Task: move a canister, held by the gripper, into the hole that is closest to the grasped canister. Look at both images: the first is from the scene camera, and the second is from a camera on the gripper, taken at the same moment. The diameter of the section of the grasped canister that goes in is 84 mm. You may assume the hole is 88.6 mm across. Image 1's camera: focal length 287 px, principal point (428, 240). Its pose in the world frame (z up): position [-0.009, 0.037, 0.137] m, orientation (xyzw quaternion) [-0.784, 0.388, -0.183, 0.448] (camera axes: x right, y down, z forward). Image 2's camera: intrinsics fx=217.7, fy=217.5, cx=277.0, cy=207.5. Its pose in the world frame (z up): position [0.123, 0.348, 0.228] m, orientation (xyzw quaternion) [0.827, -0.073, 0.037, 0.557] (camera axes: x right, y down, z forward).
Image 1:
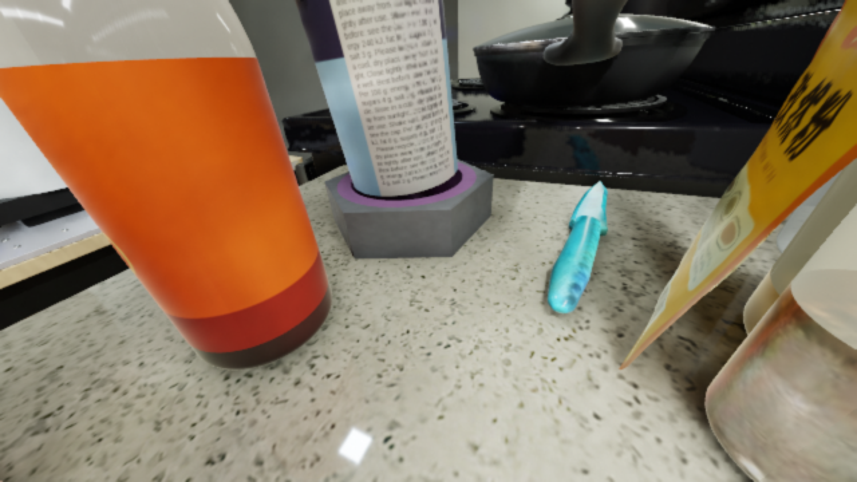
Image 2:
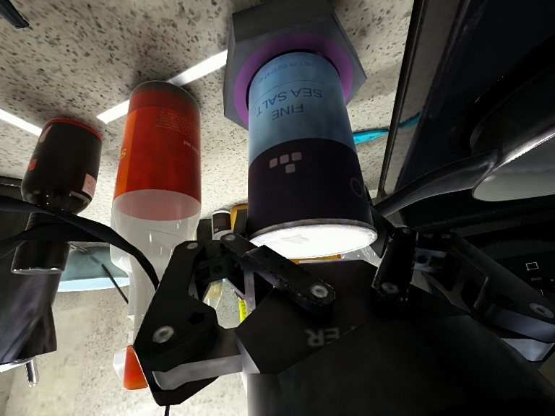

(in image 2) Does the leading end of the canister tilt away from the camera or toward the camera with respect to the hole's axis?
Away

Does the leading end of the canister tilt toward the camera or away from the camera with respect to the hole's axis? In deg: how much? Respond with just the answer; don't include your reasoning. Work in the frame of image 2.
2 deg away
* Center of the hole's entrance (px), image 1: (407, 177)
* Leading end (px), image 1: (405, 171)
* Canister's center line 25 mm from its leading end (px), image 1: (399, 140)
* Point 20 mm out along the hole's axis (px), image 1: (404, 152)
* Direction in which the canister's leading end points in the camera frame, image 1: [0.14, 0.81, 0.57]
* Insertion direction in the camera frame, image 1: [0.06, 0.85, 0.53]
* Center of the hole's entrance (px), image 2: (292, 98)
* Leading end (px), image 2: (294, 99)
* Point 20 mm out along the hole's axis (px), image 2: (296, 114)
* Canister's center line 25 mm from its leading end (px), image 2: (296, 120)
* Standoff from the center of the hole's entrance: 4.1 mm
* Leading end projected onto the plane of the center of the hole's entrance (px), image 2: (293, 96)
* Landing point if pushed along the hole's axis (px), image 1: (405, 176)
